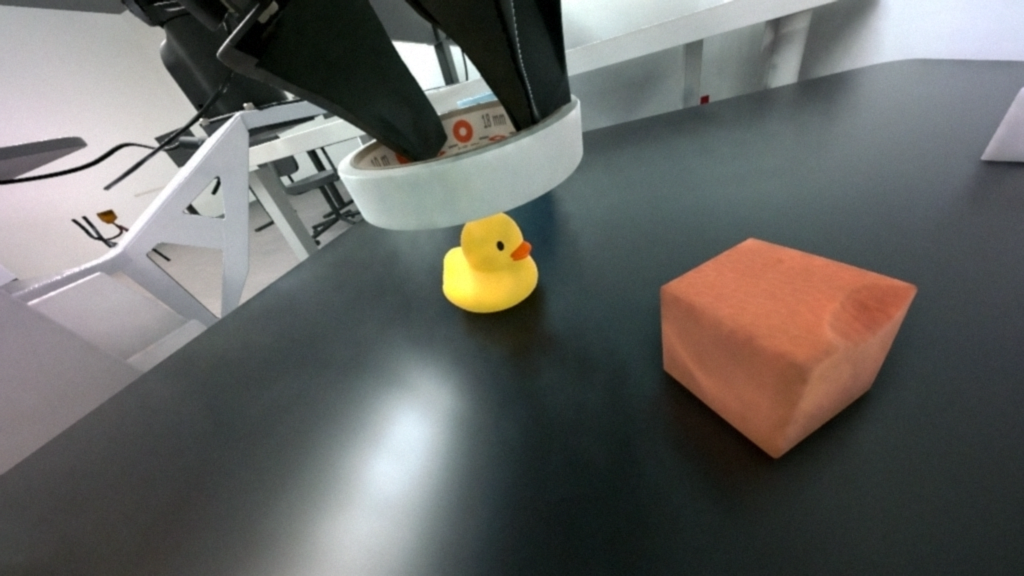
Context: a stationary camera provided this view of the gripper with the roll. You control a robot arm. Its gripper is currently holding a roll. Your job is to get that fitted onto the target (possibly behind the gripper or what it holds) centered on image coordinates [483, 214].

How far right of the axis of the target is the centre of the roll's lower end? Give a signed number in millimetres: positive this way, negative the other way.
+0.5
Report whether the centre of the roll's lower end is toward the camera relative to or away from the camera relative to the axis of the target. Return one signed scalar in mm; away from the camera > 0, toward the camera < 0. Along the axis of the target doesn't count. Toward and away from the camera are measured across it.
+0.4
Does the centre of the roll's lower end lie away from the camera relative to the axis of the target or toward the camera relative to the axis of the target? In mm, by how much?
Away, 0.4 mm
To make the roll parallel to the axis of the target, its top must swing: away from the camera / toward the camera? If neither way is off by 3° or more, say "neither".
Away
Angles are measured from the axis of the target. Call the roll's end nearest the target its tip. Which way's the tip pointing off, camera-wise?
Away from the camera.
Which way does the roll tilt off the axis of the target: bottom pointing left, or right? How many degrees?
Left, 1°
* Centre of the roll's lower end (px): [471, 174]
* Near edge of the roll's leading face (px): [486, 221]
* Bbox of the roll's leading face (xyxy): [364, 135, 582, 233]
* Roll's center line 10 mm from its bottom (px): [463, 148]
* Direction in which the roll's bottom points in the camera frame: [0.21, 0.75, 0.63]
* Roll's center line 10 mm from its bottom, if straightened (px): [463, 148]
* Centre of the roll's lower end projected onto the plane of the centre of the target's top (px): [484, 214]
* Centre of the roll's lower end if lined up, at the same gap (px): [470, 174]
